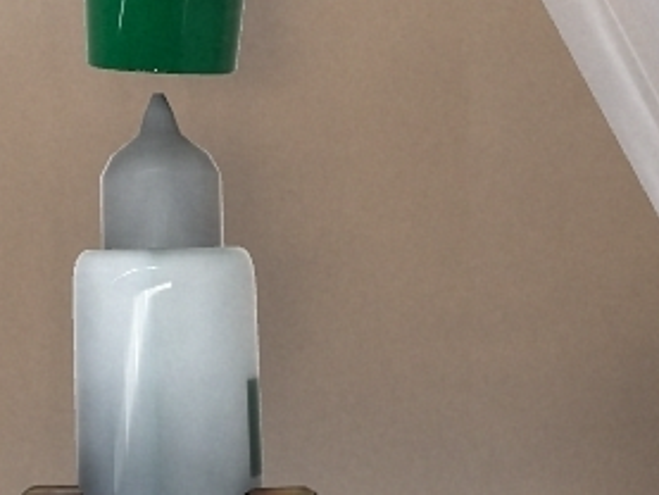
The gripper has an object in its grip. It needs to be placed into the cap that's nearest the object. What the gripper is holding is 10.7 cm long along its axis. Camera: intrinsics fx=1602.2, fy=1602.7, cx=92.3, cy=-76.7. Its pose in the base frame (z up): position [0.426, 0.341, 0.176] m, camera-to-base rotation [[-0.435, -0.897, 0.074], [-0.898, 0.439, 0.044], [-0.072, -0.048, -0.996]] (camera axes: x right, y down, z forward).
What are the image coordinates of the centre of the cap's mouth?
[161, 69]
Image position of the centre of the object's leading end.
[158, 93]
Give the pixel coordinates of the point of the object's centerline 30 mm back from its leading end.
[167, 409]
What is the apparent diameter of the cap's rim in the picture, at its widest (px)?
136 px
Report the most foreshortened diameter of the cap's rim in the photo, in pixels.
7 px
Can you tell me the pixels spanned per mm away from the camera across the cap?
0.5
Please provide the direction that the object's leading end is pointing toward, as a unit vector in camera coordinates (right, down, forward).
[-0.02, -0.98, 0.20]
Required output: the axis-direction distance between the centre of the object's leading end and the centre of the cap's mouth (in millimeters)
2.3 mm
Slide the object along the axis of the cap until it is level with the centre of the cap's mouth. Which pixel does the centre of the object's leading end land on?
[159, 70]
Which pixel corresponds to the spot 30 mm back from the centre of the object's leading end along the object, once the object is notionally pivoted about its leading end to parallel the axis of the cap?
[143, 399]
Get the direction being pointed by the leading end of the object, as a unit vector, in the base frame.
[0.90, -0.40, -0.15]
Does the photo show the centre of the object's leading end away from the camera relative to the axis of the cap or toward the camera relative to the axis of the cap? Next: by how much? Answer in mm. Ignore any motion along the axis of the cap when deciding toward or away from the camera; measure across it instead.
Unclear from this view: somewhere between 14.0 mm toward and 6.0 mm away. I'd look again from closer, or from another side.
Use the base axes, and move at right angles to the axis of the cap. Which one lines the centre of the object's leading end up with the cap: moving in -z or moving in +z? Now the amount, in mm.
Unclear from this view: somewhere between 18.0 mm -z and 0.0 mm. A closer look or another angle would help.
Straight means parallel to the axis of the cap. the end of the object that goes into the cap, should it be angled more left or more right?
right
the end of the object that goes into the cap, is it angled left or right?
left
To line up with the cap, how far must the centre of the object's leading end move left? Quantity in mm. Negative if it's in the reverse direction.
-0.2
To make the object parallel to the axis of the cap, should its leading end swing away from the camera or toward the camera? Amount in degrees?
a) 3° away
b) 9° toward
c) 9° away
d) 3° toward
b
